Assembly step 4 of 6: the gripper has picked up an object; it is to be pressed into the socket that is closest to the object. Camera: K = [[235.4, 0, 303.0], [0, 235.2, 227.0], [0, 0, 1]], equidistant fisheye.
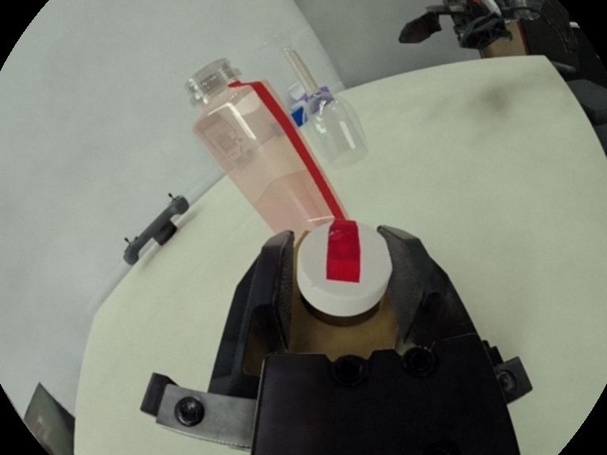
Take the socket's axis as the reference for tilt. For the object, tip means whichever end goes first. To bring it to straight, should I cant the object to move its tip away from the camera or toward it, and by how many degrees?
Tip toward the camera, 8°
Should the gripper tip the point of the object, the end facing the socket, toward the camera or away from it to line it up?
Toward the camera
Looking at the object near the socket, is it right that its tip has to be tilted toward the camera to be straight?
Yes
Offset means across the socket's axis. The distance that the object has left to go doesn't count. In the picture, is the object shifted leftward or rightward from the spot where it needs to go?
It's shifted leftward.
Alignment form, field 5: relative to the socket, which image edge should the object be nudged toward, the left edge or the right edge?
Right edge
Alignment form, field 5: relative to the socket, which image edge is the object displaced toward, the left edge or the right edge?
Left edge
